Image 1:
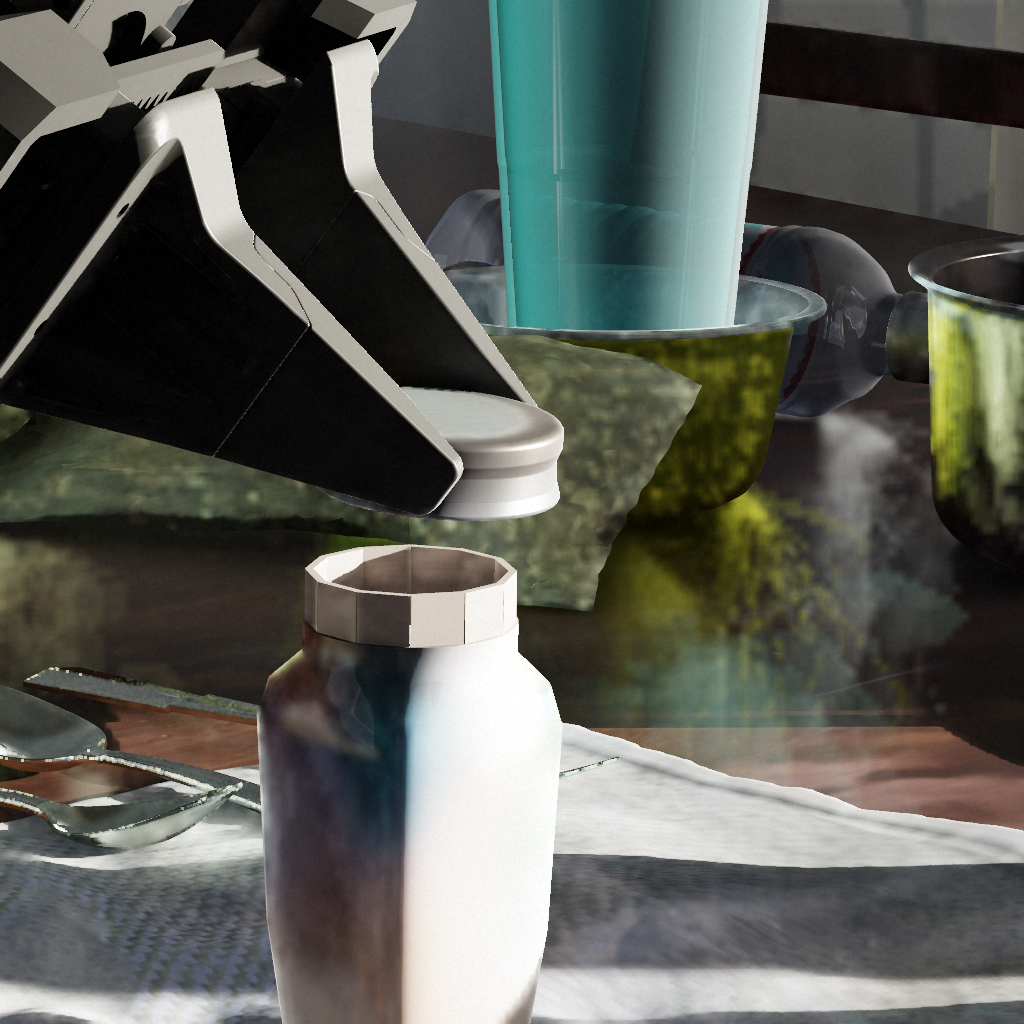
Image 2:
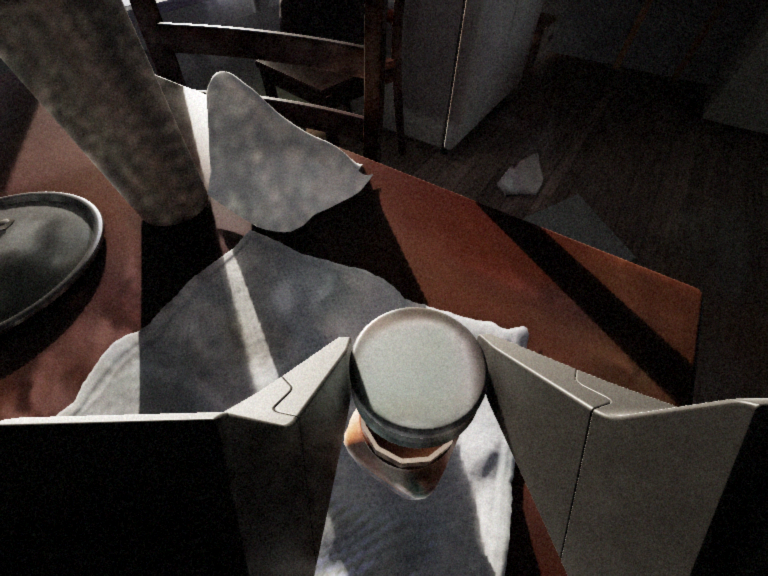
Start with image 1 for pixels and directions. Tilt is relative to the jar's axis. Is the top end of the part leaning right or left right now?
Right
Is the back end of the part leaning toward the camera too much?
Yes
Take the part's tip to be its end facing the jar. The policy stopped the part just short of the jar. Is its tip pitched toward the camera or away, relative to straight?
Its tip is pitched away from the camera.
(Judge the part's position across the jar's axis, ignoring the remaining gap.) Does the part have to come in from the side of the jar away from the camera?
No
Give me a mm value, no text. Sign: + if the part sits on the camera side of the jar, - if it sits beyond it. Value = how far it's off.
2.5
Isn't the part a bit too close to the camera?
Yes
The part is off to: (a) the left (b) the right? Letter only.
b
